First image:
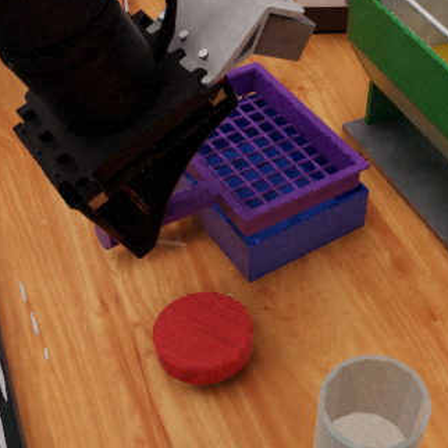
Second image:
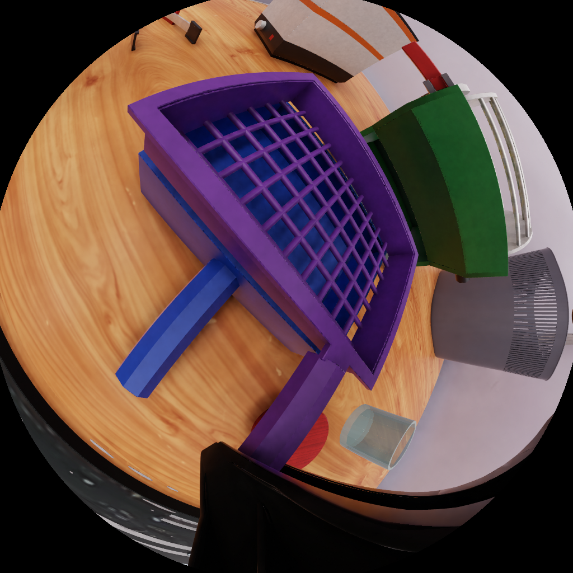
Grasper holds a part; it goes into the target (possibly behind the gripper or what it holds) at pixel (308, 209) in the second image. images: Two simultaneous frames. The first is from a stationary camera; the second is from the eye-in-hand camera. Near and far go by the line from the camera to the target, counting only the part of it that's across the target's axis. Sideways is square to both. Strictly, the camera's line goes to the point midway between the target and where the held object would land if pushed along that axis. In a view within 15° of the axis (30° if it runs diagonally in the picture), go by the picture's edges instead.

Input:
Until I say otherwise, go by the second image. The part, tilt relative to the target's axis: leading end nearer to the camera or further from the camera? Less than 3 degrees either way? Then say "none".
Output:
none

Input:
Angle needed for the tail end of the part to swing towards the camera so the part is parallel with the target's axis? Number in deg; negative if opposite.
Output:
1

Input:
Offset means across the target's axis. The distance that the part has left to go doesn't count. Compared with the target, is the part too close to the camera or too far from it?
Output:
Too close

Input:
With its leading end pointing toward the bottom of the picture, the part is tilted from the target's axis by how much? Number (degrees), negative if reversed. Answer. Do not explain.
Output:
-1
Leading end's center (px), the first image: (251, 155)
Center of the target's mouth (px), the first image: (256, 160)
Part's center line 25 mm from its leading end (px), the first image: (251, 128)
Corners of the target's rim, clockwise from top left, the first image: (150, 131), (261, 93), (364, 189), (249, 242)
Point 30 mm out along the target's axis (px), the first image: (255, 127)
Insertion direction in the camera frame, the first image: [-0.12, 0.65, 0.75]
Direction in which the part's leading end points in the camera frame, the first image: [-0.15, 0.65, 0.75]
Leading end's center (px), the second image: (317, 214)
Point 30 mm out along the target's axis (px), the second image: (352, 190)
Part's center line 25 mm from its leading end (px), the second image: (359, 199)
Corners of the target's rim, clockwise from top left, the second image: (146, 153), (284, 101), (385, 251), (329, 359)
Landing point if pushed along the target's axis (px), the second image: (306, 219)
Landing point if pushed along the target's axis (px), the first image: (251, 165)

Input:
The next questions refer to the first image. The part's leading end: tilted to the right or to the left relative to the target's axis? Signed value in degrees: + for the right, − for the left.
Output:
-1

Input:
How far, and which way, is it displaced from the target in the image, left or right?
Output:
3.4 mm left

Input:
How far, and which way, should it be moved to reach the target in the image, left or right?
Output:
3.4 mm right
